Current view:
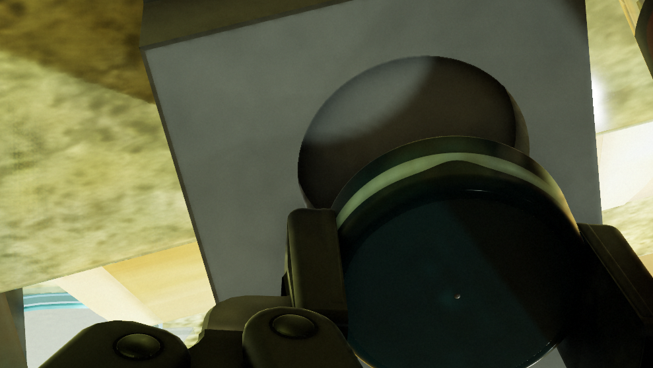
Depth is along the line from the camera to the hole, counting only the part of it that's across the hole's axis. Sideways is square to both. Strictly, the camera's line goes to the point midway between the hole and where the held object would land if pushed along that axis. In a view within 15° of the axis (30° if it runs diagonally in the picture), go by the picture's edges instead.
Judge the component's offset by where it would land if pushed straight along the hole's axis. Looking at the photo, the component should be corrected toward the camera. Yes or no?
No
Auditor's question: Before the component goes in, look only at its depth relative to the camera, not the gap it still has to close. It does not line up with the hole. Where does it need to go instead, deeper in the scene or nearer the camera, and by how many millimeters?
Deeper in the scene, 0.7 mm
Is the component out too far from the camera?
No
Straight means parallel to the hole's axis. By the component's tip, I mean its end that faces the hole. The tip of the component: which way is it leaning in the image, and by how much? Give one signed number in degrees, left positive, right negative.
-7°
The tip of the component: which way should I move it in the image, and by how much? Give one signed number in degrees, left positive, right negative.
7°
